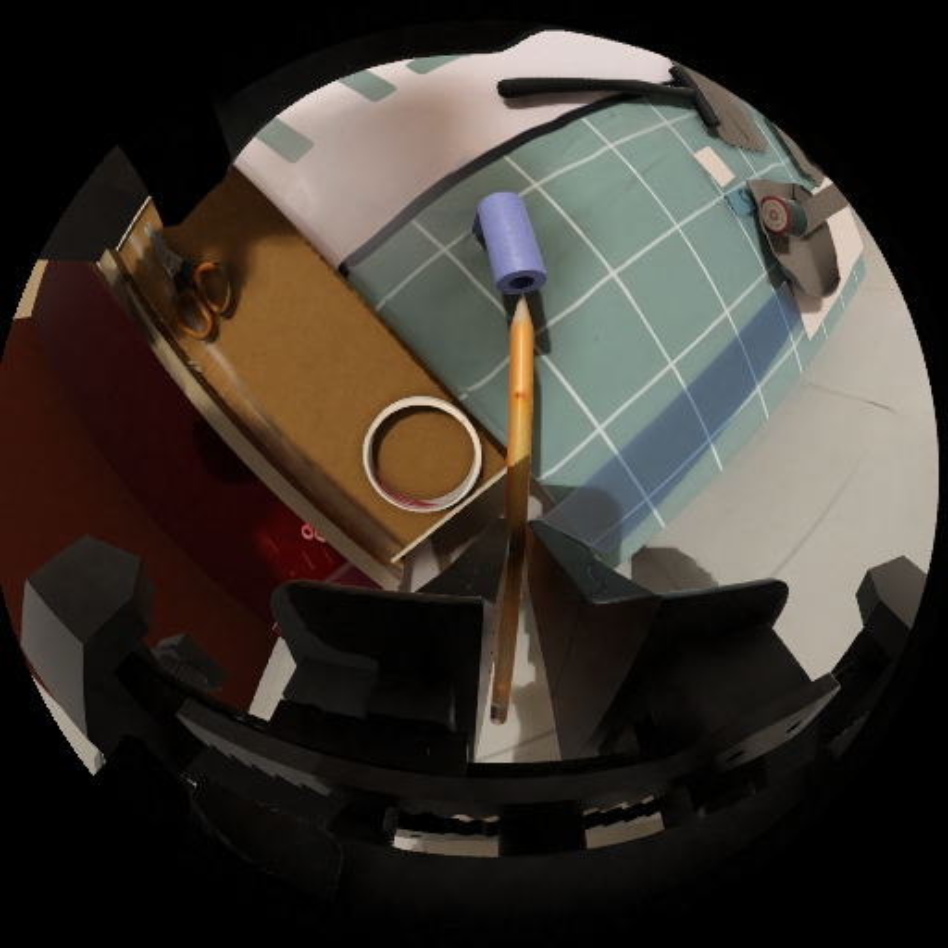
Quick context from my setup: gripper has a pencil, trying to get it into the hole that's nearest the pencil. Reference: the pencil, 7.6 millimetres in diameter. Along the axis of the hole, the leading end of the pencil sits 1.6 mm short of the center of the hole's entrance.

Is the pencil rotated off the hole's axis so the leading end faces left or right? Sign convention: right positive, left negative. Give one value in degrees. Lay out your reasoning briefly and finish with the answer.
Leading end at (522, 291)
50 mm back along its center line: (519, 435)
If it were straight, that would be at (551, 433)
The difference has a component of 32.0 px left
At about 3.13 px/mm, that's 32.0 / 3.13 = 10.2 mm
Its tail end leans asin(10.2 / 50) = 12° that way, so its leading end points right
Answer: 12
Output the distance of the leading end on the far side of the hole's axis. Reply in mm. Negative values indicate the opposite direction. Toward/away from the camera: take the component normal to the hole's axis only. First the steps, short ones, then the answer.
Leading end at (522, 291), hole at (521, 282)
Gap along the axis ≈ 1.6 mm
Pushed straight in, it lands at (521, 287)
Its miss has a component of 4.4 px farther from the camera
Scale that way ≈ 1.32 px/mm
Offset = 4.4 / 1.32 = 3.3 mm
Answer: 3.3
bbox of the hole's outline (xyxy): [508, 276, 534, 288]
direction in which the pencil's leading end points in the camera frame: [0.04, -1.00, -0.09]
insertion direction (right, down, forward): [-0.17, -0.98, -0.05]
